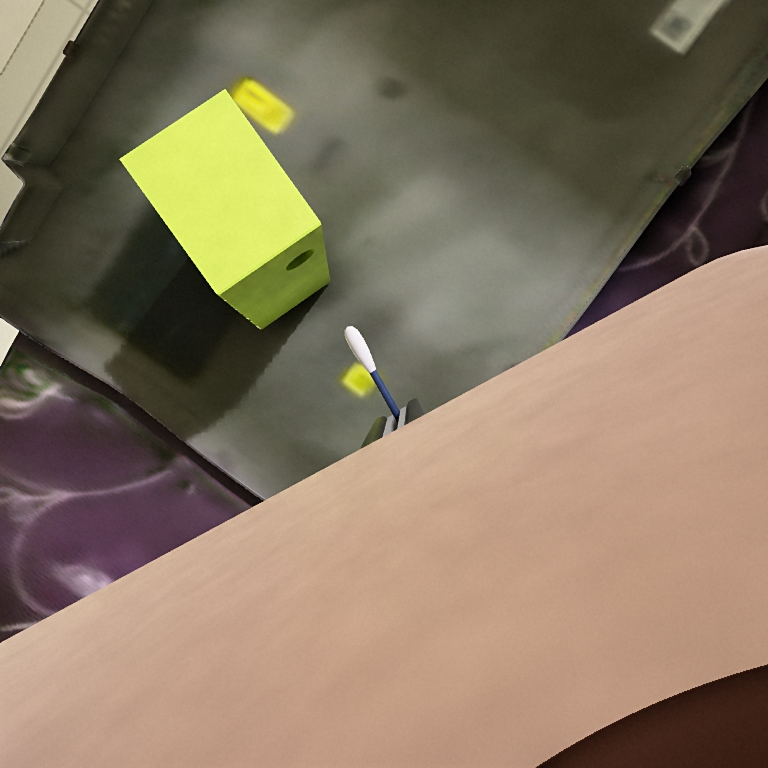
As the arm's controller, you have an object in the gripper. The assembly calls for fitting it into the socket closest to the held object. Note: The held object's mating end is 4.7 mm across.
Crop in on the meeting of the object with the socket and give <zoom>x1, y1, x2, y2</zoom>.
<zoom>190, 200, 420, 430</zoom>
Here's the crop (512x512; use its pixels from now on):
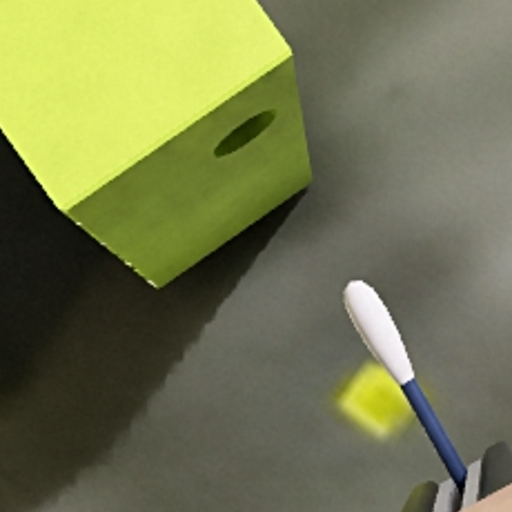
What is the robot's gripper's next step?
Tilt the object's rear end 6.2° right and 5.7° closer to the camera, pivoting on its leading end. Move the object 2.5 mm closer to the camera. Then slide it straight in.
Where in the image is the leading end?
(350, 282)
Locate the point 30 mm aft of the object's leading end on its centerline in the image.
(461, 478)
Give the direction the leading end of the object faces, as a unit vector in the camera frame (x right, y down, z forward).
[-0.49, -0.87, -0.11]
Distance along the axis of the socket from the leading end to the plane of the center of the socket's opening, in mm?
23.3 mm
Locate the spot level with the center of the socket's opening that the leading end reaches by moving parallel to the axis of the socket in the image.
(247, 137)
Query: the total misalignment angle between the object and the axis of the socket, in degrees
8.4°
